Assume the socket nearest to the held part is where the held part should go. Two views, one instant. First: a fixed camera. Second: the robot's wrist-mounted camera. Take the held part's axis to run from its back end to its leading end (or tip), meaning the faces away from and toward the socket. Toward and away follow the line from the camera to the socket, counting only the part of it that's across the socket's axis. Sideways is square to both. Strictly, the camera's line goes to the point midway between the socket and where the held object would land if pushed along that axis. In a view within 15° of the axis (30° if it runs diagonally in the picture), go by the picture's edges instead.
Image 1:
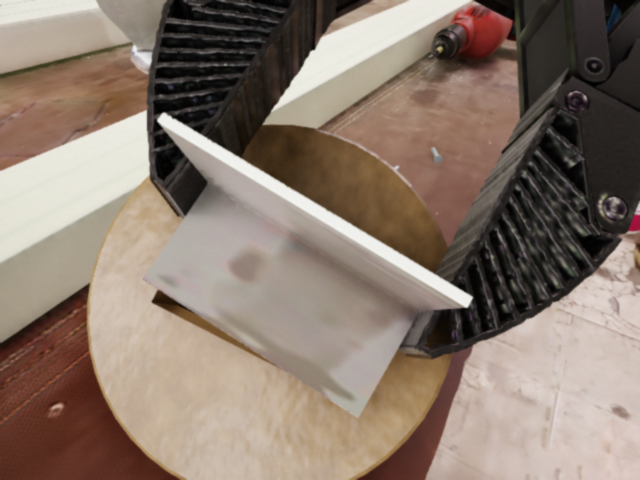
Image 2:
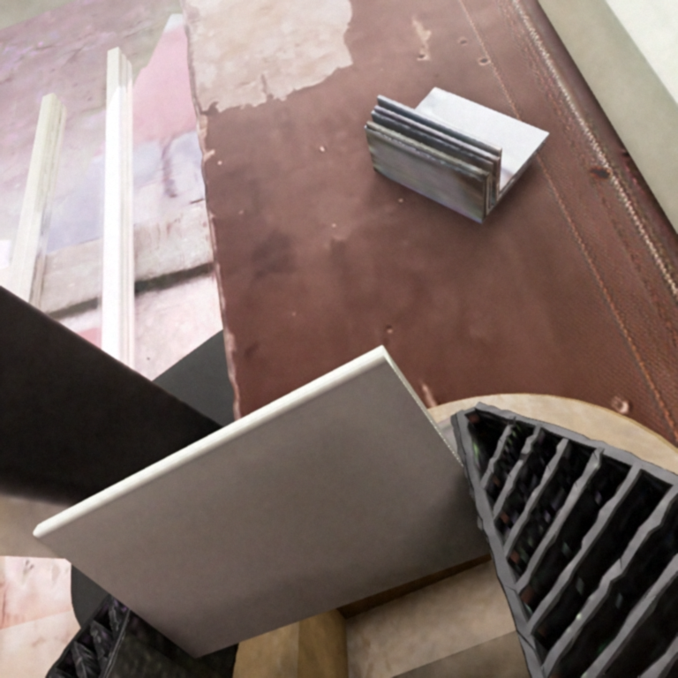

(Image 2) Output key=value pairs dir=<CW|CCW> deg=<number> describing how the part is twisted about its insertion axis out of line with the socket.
dir=CW deg=5.9

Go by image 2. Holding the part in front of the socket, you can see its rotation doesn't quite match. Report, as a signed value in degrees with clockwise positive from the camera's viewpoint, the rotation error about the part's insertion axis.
+5.9 degrees

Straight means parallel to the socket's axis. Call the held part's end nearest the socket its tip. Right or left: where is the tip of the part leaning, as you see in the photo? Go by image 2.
right

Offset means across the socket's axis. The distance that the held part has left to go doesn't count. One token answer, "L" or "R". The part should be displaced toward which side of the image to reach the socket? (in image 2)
R

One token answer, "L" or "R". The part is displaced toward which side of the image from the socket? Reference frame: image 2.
L

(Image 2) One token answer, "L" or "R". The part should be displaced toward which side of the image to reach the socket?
R
